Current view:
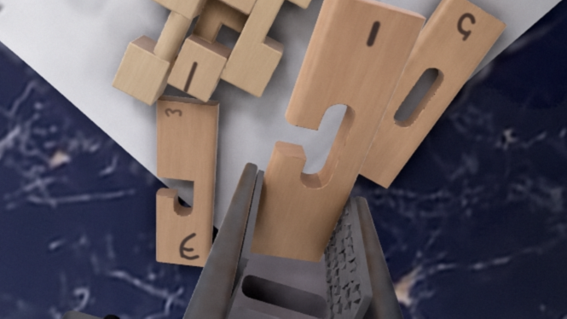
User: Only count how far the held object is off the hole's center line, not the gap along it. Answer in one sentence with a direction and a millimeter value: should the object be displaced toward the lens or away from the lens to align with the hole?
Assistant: It should be displaced 1.8 mm toward the lens.
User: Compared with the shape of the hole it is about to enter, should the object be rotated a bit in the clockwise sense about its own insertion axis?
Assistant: Yes
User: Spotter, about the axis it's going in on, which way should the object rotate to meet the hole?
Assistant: Clockwise
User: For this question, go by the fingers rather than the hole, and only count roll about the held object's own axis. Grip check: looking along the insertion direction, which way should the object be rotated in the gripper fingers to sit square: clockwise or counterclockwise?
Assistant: Clockwise
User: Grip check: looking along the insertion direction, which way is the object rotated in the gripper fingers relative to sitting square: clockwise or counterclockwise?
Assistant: Counterclockwise
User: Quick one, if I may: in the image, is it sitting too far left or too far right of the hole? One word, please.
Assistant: left
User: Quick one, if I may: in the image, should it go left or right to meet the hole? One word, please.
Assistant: right
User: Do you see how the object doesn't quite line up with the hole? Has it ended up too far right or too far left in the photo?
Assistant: It's ended up too far left.
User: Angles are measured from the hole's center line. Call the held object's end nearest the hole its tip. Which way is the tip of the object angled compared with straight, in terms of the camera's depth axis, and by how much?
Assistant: Away from the camera, 4°
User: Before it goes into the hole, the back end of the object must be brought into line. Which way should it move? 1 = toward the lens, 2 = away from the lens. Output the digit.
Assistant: 2
